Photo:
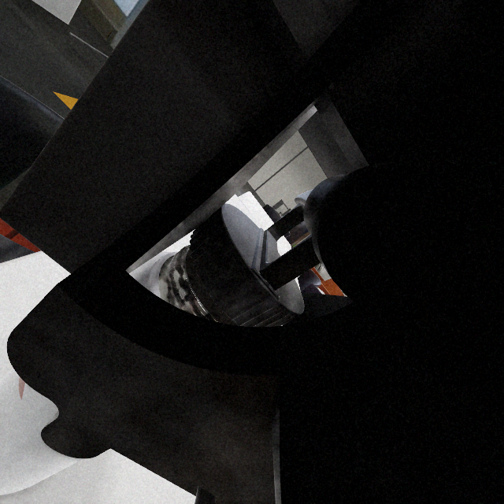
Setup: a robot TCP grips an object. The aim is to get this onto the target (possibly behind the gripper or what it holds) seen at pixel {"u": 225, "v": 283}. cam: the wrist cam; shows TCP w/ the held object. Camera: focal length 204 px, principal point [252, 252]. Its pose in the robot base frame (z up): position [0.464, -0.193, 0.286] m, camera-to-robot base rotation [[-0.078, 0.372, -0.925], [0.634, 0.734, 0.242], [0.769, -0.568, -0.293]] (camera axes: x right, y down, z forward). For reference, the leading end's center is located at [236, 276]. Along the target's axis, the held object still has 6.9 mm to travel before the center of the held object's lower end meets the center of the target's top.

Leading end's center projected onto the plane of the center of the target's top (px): [227, 282]

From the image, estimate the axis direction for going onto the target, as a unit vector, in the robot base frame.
[0.00, 0.00, -1.00]

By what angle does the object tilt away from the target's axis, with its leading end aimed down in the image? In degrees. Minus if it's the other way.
0

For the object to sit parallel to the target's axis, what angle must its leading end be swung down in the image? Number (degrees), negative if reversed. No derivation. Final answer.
0

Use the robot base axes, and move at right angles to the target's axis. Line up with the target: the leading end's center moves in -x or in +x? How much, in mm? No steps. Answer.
+x, 2 mm

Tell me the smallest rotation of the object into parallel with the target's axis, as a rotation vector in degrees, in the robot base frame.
[0, 1, 0]

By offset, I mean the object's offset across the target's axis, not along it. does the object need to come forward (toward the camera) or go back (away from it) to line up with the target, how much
forward, 3 mm

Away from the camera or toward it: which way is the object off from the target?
away

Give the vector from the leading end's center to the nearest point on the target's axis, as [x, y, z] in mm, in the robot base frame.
[2.4, -1.2, 0.0]

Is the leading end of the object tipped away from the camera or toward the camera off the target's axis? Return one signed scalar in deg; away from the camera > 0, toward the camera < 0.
-1
